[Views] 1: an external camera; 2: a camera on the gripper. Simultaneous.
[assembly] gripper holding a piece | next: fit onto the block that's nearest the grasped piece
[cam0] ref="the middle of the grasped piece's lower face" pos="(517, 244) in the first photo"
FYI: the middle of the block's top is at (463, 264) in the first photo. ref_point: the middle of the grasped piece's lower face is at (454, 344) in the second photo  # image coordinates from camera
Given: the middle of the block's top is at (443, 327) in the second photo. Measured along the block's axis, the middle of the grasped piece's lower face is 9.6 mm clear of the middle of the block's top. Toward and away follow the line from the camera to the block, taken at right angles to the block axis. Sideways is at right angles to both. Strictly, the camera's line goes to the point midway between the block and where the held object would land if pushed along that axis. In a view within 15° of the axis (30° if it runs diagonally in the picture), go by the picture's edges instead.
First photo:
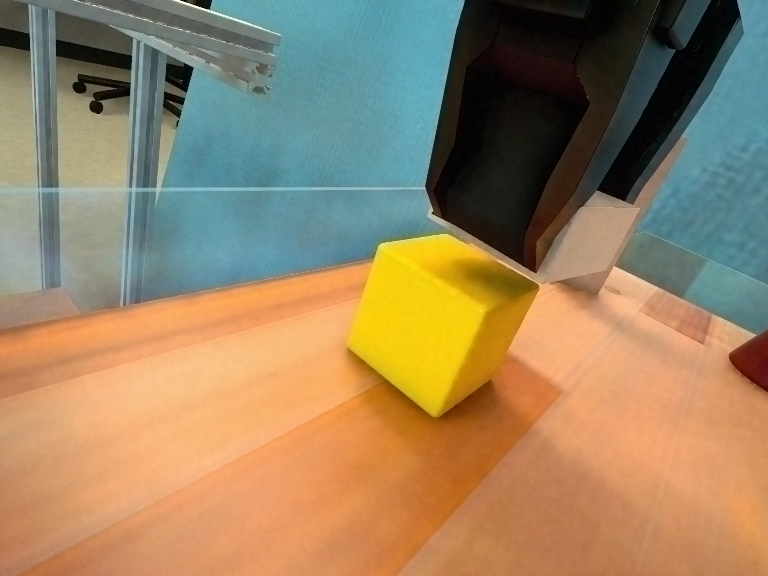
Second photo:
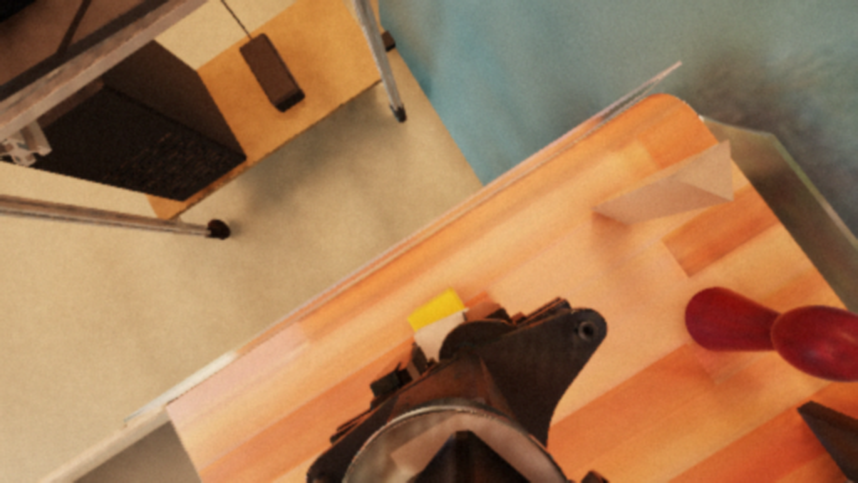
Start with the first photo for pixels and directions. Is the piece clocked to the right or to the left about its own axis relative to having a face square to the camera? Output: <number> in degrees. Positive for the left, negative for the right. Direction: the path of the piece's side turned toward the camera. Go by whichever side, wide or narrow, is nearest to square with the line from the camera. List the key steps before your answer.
Across its leading end, its midline runs from (466, 216) to (577, 277)
Square to the camera, that would run from (454, 219) to (584, 270)
So it's rolled about 26° to the left
Answer: 26
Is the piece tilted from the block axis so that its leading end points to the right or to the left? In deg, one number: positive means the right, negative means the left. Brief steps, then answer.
Leading end at (517, 244)
10 mm back along its center line: (537, 200)
If it were straight, that would be at (538, 200)
The difference has a component of 1.1 px to the left
At about 5.04 px/mm, that's 1.1 / 5.04 = 0.2 mm
Its tail end leans asin(0.2 / 10) = 1° that way, so its leading end points to the right
Answer: 1
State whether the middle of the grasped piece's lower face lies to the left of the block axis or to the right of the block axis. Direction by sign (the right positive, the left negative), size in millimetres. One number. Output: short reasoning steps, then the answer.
Leading end at (517, 244), block at (463, 264)
Gap along the axis ≈ 9.6 mm
Pushed straight on, it lands at (499, 282)
Its miss has a component of 40.0 px to the right
Scale that way ≈ 4.49 px/mm
Offset = 40.0 / 4.49 = 8.9 mm
Answer: 8.9
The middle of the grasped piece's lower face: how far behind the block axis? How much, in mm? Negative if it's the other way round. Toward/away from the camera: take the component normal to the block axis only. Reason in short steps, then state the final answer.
Leading end at (517, 244), block at (463, 264)
Gap along the axis ≈ 9.6 mm
Pushed straight on, it lands at (499, 282)
Its miss has a component of 2.9 px toward the viewer
Scale that way ≈ 1.47 px/mm
Offset = 2.9 / 1.47 = 2.0 mm
Answer: -2.0
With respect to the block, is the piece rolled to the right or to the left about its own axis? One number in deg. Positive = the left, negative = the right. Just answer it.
8
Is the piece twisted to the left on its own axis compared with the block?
yes
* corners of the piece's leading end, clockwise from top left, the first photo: (426, 216), (500, 216), (606, 270), (541, 285)
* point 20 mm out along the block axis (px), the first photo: (498, 181)
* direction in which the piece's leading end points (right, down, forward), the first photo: [-0.27, 0.86, 0.43]
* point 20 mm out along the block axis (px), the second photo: (441, 335)
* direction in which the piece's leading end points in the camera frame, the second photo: [0.10, 0.08, 0.99]
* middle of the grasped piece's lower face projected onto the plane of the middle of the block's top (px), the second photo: (454, 340)
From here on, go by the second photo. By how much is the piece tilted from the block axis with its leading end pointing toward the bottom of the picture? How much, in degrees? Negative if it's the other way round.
0
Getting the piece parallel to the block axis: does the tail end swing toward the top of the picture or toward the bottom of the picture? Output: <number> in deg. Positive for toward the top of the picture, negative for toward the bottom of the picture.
0
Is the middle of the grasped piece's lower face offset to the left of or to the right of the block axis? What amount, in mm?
right, 6.0 mm
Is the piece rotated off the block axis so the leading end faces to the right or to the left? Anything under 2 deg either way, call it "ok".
ok
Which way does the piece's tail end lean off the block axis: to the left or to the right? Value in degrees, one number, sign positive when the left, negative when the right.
1
